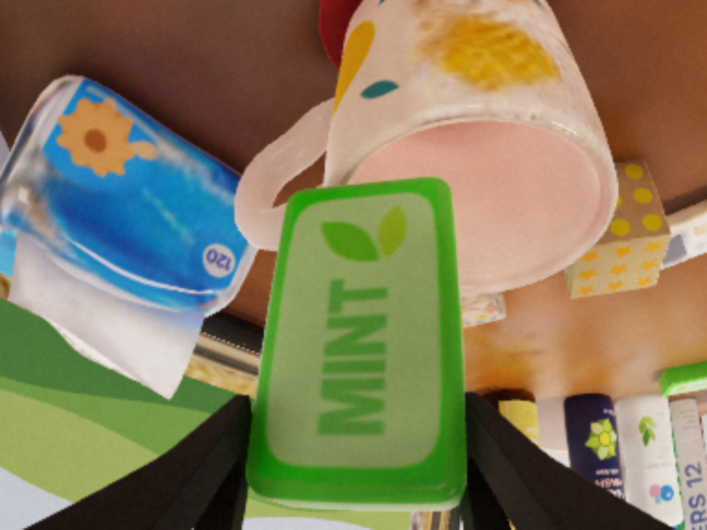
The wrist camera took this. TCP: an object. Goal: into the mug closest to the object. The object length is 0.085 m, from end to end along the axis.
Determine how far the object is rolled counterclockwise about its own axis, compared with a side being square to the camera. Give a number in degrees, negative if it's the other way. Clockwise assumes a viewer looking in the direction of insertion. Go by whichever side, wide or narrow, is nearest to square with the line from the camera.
+13

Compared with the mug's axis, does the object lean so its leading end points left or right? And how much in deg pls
0°

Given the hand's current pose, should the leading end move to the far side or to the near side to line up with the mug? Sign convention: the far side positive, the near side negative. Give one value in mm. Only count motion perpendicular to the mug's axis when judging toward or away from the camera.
+12

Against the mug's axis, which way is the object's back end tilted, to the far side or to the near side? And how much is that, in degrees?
0°

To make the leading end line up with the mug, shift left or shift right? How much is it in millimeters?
30 mm right

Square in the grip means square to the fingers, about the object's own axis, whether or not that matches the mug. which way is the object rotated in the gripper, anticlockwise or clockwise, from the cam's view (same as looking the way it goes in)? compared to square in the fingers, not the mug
anticlockwise

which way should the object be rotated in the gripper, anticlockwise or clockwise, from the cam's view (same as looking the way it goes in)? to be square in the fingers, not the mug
clockwise

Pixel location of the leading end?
[373, 203]

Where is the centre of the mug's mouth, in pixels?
[472, 224]

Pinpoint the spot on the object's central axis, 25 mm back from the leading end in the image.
[369, 276]

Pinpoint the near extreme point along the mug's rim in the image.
[481, 121]

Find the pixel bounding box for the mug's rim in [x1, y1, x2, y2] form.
[337, 122, 604, 291]

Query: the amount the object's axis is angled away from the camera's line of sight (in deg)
51

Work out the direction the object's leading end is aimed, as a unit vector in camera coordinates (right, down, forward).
[0.04, -0.80, 0.60]

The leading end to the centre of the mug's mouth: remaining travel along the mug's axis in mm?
1 mm

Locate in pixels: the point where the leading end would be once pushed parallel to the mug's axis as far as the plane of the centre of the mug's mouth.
[373, 201]

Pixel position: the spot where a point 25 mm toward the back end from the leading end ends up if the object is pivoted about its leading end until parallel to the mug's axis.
[369, 276]

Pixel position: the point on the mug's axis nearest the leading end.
[473, 226]
